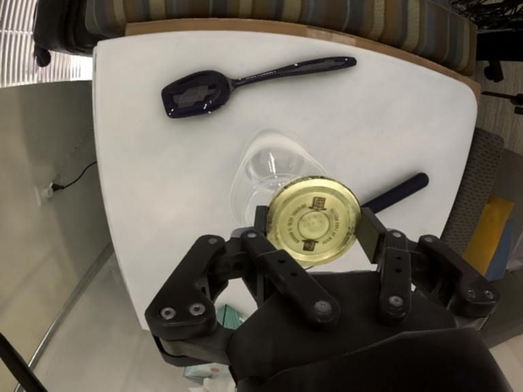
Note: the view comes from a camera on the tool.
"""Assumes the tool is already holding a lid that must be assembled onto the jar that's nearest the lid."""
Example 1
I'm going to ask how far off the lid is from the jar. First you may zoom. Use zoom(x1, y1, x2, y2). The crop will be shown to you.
zoom(190, 100, 450, 360)
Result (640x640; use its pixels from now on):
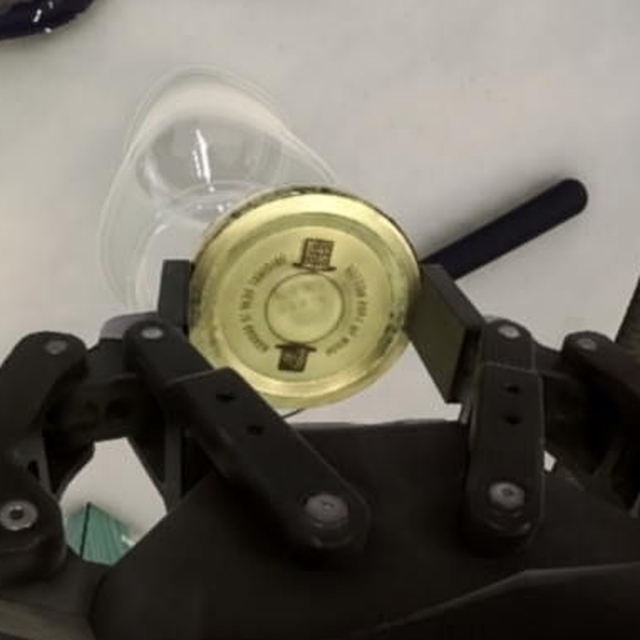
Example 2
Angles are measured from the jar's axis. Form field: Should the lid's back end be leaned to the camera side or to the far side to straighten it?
The back end should be leaned 3.3° to the far side.
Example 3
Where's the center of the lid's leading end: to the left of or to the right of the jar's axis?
Right
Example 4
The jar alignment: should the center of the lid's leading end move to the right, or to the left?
Left
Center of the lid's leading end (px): (300,293)
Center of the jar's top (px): (230,296)
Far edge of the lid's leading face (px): (320,386)
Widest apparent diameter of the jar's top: 203 px
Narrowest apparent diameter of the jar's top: 176 px
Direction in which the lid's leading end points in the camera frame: [0.03, -0.36, 0.93]
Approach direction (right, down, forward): [0.00, -0.40, 0.91]
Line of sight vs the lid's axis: 27.8°
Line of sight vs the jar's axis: 29.9°
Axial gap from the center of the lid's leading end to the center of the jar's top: 7 mm
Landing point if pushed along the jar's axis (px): (296,282)
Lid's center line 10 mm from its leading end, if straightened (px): (307,311)
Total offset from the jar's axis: 20 mm
